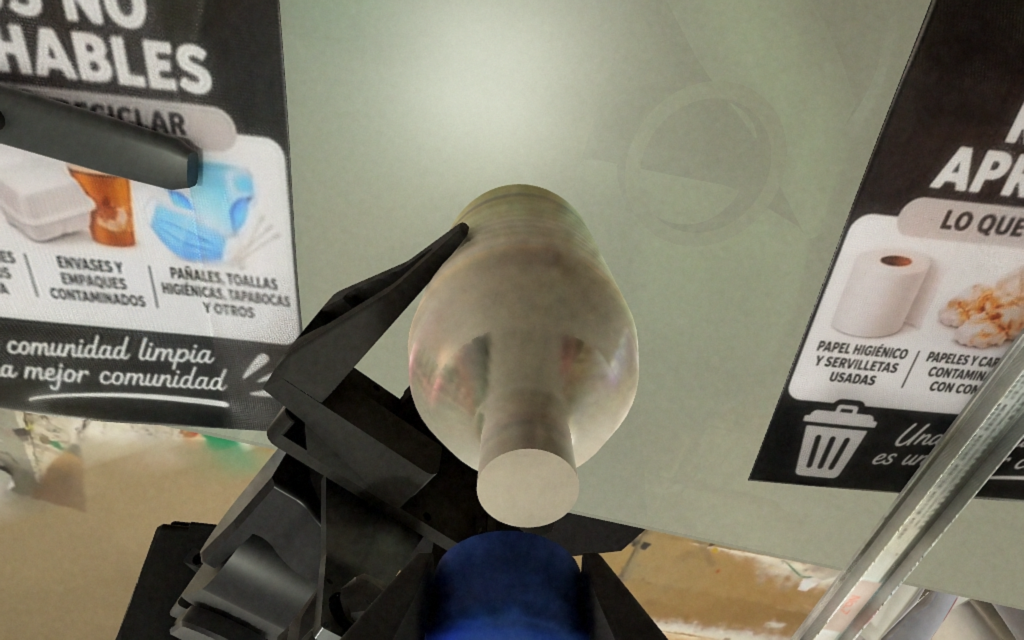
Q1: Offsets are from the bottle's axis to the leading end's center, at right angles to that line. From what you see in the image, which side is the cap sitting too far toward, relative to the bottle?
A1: The left
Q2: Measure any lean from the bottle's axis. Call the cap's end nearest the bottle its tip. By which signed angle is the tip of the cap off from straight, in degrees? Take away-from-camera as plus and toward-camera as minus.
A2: -2°
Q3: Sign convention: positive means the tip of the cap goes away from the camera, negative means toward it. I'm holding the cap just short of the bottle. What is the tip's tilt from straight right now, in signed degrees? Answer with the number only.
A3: -2
